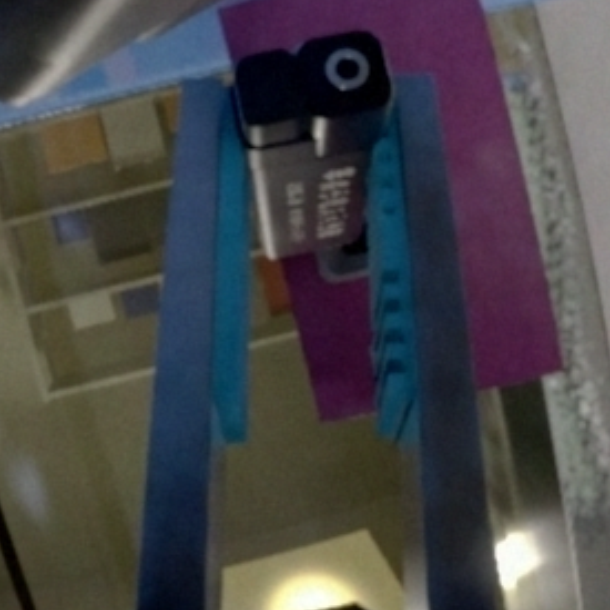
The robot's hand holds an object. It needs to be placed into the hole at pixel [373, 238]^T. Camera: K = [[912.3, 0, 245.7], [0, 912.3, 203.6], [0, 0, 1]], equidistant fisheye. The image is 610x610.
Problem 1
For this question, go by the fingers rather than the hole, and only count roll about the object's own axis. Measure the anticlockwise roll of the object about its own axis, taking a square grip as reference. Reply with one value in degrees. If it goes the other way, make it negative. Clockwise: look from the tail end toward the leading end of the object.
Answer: +10
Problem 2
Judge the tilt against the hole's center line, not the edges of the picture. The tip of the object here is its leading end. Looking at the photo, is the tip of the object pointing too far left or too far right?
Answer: It's pointing too far left.
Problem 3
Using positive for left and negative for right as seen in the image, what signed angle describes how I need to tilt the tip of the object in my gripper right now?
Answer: -7°
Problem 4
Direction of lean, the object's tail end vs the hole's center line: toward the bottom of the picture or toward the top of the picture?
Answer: up
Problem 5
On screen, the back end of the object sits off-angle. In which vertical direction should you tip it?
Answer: Down
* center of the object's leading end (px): (308, 225)
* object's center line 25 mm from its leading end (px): (308, 193)
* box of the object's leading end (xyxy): [255, 191, 362, 260]
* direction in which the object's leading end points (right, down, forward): [0.06, 0.26, 0.96]
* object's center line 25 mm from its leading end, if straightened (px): (290, 242)
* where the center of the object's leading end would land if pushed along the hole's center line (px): (311, 223)
